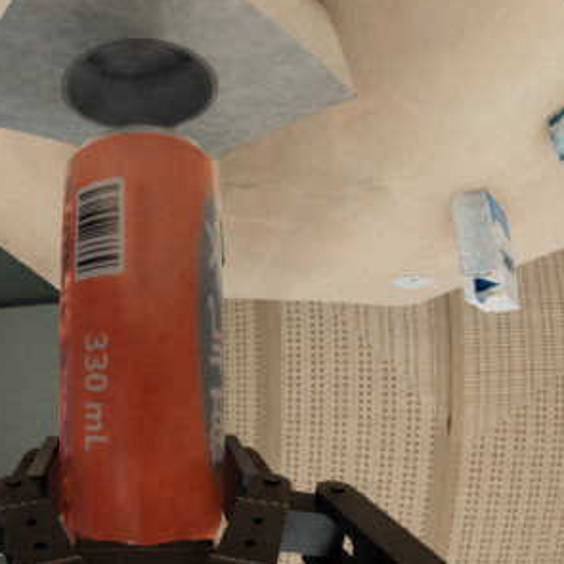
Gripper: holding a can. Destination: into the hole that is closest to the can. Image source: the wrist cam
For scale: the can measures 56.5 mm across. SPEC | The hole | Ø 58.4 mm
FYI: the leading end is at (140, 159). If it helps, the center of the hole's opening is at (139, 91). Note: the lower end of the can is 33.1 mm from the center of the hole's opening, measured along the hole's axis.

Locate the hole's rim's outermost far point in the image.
(140, 129)

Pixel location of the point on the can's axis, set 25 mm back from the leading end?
(140, 215)

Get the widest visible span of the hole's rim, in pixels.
146

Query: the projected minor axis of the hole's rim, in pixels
86

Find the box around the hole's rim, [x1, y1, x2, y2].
[66, 42, 212, 129]

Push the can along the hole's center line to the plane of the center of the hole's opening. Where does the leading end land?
(138, 96)

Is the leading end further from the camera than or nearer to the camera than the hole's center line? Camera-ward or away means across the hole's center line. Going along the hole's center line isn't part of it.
Further

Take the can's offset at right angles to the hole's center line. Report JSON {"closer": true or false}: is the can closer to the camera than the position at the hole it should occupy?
{"closer": false}

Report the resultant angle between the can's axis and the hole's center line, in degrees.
1
